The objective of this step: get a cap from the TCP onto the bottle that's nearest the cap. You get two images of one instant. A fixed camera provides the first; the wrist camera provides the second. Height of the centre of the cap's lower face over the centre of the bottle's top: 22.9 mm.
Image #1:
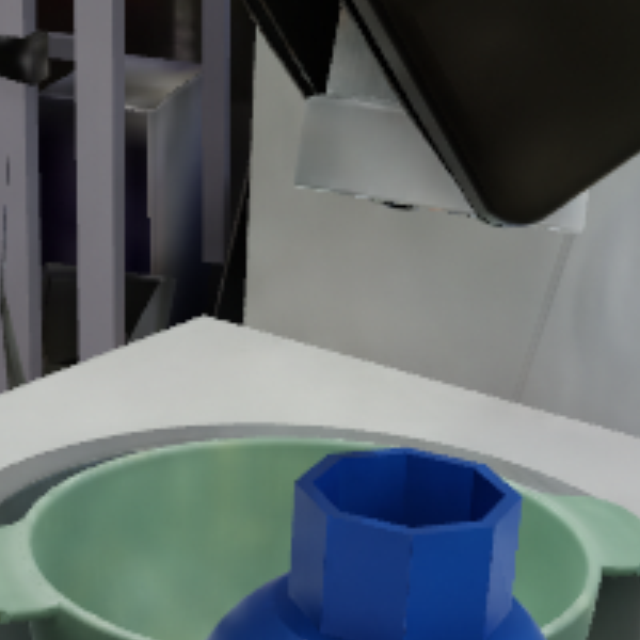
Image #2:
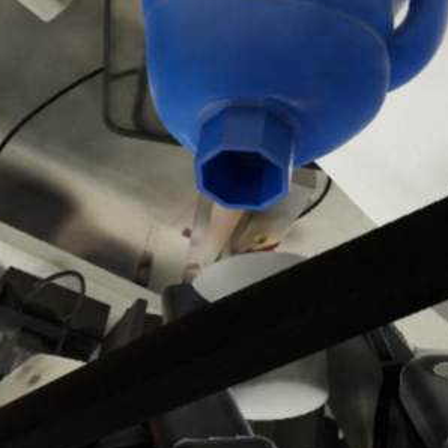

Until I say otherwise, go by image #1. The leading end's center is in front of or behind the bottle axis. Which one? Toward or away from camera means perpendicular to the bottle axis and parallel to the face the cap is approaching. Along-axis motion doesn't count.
Behind
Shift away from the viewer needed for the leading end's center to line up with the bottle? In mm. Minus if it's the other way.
-6.8
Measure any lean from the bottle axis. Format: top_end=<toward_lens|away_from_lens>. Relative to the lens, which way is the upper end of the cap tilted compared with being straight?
top_end=away_from_lens
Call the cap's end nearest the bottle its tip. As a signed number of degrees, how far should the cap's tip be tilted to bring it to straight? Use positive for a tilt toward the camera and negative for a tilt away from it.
-16°
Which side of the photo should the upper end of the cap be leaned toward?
The left.
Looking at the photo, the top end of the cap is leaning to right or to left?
right
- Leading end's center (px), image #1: [438, 212]
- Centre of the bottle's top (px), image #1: [409, 488]
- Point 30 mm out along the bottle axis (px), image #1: [435, 147]
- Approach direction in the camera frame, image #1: [-0.09, 0.88, 0.47]
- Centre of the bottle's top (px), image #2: [241, 178]
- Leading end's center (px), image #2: [258, 282]
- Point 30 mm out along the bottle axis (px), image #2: [221, 299]
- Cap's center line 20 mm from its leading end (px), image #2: [272, 383]
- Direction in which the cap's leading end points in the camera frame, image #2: [-0.01, -0.86, 0.52]
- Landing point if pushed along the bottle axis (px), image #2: [271, 192]
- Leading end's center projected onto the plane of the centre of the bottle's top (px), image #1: [418, 461]
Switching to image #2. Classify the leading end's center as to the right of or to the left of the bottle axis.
Right
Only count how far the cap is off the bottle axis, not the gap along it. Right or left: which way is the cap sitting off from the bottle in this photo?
right
